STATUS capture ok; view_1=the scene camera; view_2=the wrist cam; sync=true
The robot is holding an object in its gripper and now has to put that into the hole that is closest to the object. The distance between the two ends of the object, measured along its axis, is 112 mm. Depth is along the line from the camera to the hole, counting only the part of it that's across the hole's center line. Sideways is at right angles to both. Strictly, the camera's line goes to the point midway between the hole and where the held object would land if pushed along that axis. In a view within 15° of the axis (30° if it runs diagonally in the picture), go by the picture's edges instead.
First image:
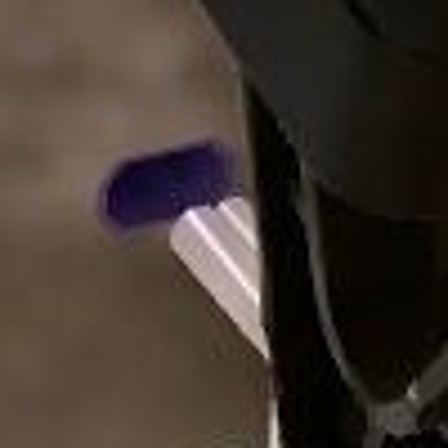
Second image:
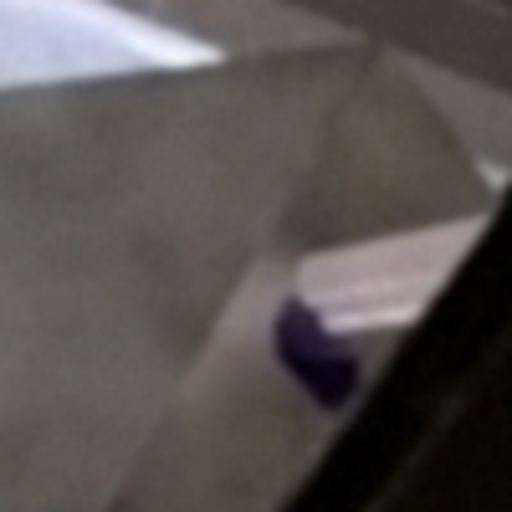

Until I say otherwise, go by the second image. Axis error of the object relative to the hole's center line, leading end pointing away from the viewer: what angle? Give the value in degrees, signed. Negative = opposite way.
-3
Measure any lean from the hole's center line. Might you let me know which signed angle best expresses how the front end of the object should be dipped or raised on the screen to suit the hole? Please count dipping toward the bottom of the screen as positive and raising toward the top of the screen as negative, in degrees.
-7°
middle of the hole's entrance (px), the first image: (165, 187)
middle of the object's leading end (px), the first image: (211, 225)
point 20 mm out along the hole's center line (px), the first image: (352, 370)
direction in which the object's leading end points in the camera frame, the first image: [-0.48, -0.54, 0.70]
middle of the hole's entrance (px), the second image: (318, 356)
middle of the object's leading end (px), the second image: (325, 294)
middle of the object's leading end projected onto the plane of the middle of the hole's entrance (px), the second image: (314, 295)
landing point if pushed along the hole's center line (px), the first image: (203, 218)
